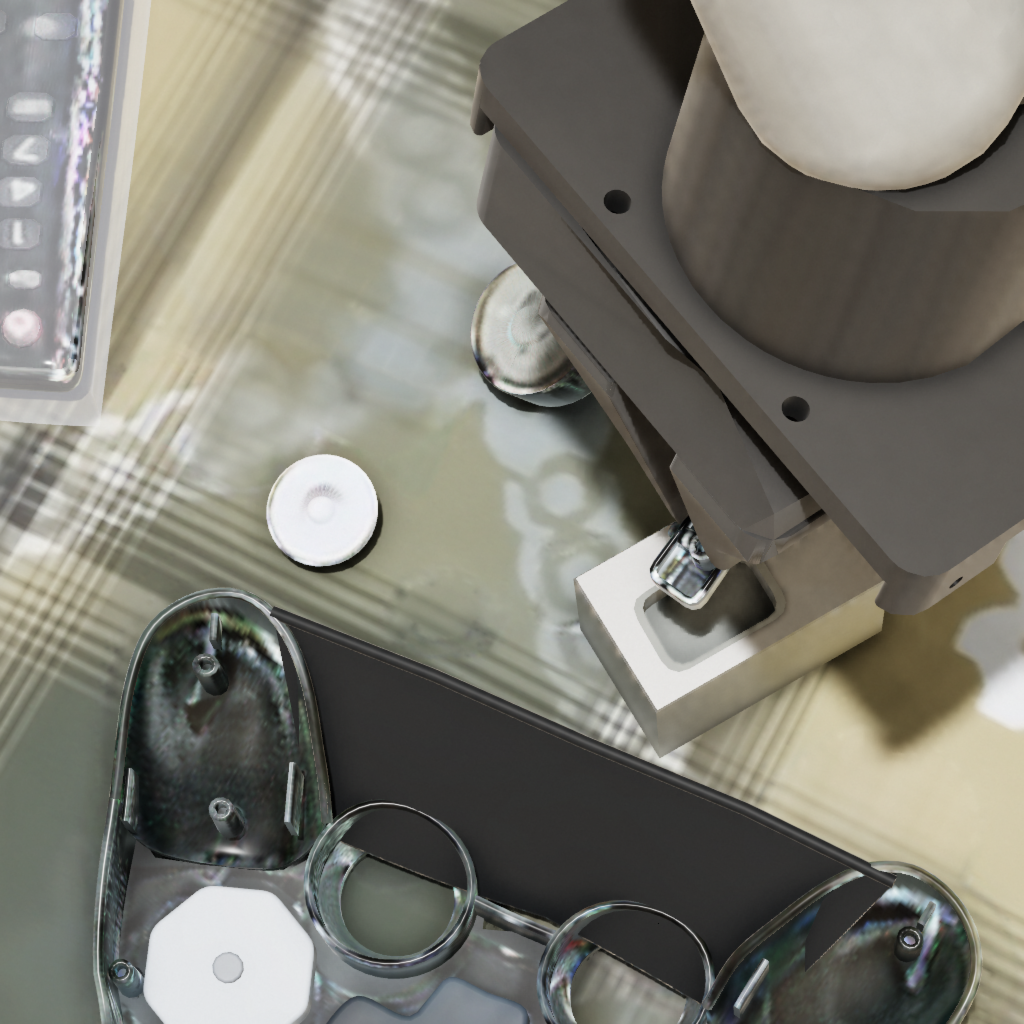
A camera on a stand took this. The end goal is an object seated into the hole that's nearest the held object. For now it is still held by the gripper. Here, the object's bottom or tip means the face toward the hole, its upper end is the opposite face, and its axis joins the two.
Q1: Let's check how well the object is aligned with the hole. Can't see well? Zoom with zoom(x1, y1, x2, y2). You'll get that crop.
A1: zoom(560, 460, 850, 750)
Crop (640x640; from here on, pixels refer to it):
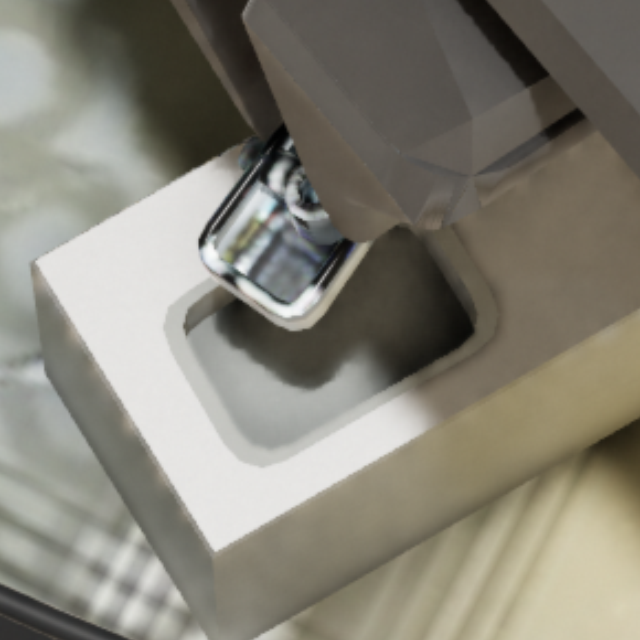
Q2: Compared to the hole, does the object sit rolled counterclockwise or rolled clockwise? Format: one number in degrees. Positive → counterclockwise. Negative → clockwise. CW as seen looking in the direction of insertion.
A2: 23
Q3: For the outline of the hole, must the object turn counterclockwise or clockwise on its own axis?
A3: clockwise
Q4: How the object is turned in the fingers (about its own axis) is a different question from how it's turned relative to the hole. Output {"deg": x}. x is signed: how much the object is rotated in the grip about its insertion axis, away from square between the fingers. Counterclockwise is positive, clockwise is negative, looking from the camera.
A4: {"deg": 16}
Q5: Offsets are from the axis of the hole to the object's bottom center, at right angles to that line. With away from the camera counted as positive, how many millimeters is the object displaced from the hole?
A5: 2 mm
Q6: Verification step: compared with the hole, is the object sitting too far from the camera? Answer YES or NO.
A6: YES
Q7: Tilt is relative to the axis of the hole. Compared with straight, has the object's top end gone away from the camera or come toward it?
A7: Toward
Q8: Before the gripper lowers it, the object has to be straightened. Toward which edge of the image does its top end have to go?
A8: Right
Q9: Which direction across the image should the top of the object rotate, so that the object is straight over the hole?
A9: Right
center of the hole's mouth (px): (328, 319)
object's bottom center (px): (319, 207)
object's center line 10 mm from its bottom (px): (300, 174)
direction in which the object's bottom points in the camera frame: [0.20, 0.26, 0.94]
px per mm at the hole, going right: 12.5
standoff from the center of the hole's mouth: 23 mm
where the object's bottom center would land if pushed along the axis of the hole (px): (321, 299)
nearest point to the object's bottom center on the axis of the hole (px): (326, 228)
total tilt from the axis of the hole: 9 degrees
